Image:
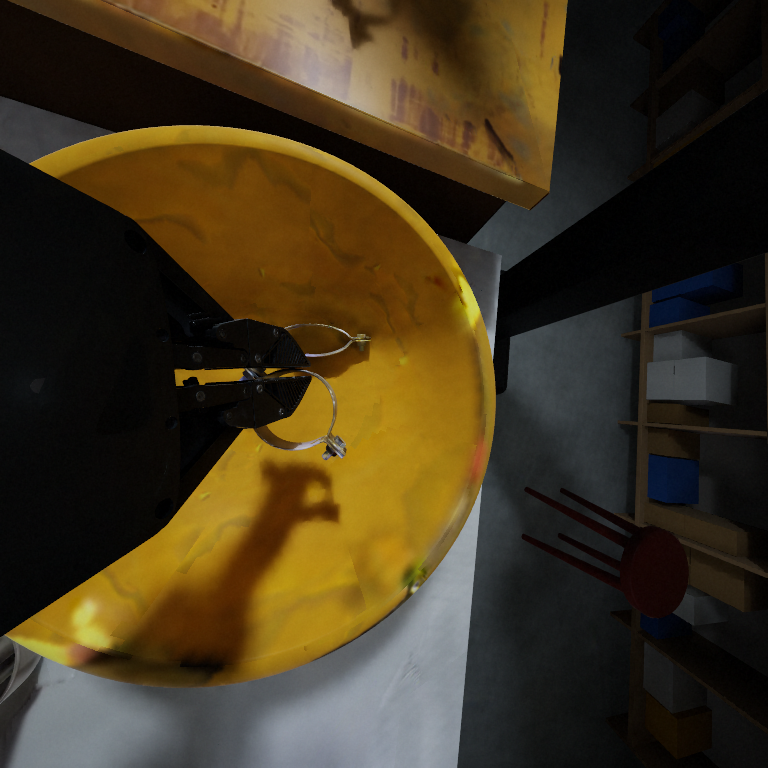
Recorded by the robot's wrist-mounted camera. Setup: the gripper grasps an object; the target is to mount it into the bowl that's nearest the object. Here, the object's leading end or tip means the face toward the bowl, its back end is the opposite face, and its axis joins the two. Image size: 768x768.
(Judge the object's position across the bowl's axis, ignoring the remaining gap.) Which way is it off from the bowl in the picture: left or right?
Right

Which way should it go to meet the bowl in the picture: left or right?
Left

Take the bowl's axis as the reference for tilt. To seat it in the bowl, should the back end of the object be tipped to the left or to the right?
right

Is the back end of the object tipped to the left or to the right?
left

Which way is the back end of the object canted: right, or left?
It's canted left.

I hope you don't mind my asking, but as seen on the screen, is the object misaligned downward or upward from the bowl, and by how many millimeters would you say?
Downward, 13 mm
